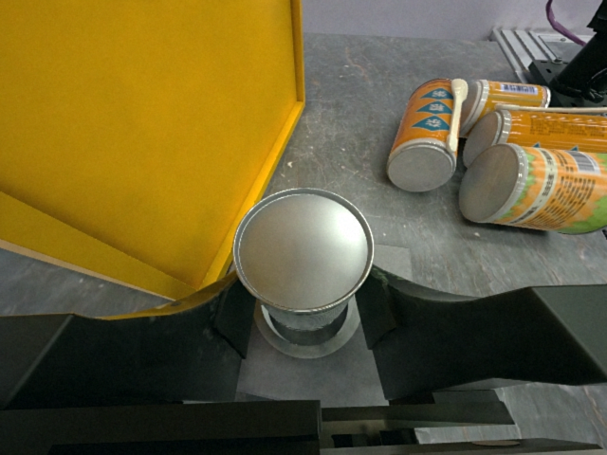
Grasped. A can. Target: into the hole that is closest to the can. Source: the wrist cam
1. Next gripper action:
Tilt the can's upper end 2 deg toward the bottom of the picture, pivoting on its lower end. Shift the can 6 mm toward the bottom of the picture. Then slide it straight in.
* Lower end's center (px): (305, 281)
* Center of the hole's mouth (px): (306, 292)
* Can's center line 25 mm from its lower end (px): (304, 269)
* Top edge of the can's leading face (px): (304, 243)
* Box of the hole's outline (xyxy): [260, 250, 353, 345]
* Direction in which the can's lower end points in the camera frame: [0.02, 0.55, 0.83]
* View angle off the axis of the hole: 13 deg

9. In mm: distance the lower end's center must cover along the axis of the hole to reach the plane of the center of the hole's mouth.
Hard to tell when looking along the axis: probably 0 to 15 mm. A look from the side would settle it.
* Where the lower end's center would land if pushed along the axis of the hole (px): (305, 284)
